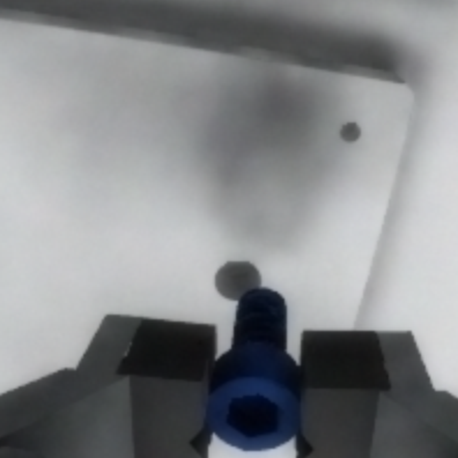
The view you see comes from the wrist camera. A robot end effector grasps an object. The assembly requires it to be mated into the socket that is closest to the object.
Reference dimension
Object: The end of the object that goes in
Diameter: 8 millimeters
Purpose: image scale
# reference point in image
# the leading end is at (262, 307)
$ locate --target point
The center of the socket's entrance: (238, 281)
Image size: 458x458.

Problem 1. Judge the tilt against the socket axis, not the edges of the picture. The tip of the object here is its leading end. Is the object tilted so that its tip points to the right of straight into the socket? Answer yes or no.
yes
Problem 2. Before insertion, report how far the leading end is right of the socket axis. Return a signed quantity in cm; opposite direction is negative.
0.35
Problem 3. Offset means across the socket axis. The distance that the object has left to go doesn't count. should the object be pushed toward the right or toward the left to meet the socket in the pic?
toward the left
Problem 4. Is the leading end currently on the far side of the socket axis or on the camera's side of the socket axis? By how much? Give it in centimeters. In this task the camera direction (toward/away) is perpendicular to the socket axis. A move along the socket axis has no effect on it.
Camera's side, 0.06 cm
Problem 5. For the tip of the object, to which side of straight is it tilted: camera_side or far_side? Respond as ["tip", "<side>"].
["tip", "far_side"]
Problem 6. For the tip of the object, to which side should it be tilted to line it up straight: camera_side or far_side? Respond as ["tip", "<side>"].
["tip", "camera_side"]
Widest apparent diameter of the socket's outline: 46 px
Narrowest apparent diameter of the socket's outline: 39 px
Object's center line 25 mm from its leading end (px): (255, 400)
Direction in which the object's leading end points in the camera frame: [0.00, -0.23, 0.97]
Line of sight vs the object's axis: 30°
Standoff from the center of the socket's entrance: 1.01 cm
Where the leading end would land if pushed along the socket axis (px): (257, 275)
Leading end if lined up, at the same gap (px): (241, 312)
